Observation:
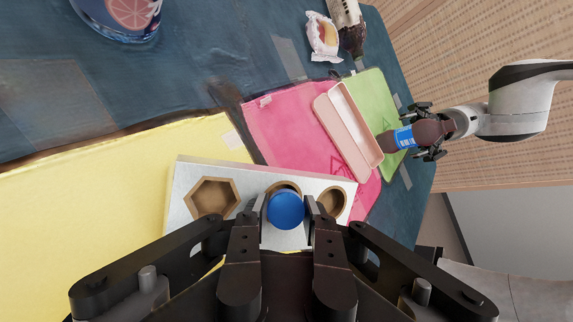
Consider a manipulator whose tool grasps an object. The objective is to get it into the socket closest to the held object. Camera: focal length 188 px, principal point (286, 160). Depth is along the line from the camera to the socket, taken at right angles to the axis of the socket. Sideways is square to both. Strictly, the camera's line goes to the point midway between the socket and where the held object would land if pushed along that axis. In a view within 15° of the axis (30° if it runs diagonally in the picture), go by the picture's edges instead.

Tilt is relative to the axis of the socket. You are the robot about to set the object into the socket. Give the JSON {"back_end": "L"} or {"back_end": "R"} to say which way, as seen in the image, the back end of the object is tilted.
{"back_end": "L"}
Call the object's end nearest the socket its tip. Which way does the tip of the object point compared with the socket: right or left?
Right
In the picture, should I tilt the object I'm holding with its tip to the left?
Yes
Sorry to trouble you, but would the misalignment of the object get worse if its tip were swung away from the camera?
Yes
